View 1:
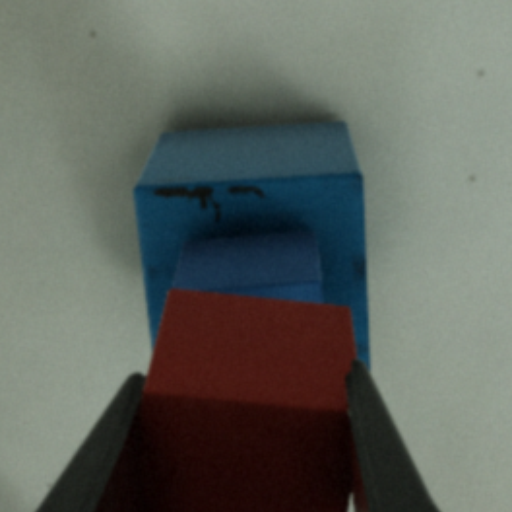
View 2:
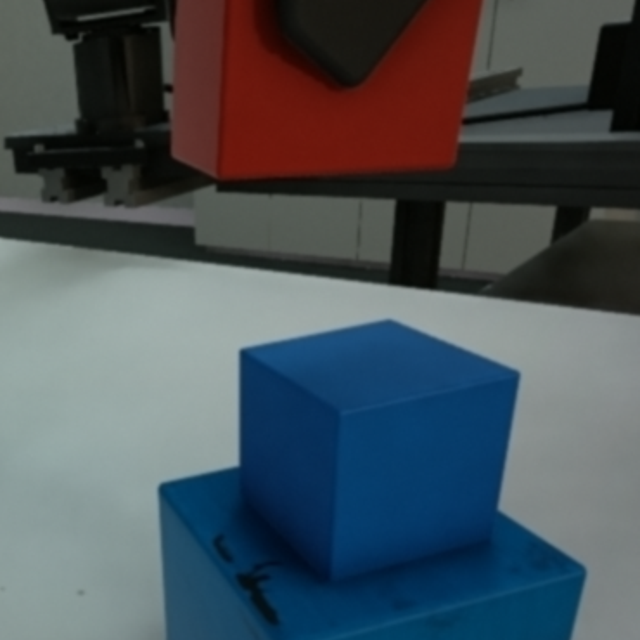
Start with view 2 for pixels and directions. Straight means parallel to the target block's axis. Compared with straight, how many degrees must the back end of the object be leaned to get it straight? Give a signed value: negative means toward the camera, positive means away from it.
-1.9°
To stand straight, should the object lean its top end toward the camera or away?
toward
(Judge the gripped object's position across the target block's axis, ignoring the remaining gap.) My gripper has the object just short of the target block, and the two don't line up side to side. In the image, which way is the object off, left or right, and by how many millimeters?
Left, 11.2 mm
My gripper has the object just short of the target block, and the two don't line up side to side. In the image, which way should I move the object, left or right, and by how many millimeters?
Right, 11.2 mm
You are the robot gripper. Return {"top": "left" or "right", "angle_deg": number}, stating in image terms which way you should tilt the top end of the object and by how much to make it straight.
{"top": "left", "angle_deg": 3.7}
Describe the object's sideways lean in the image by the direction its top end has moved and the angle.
Right, 3.7°
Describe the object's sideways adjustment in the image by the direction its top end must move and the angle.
Left, 3.7°
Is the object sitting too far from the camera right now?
No
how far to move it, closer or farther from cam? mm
farther, 5.2 mm
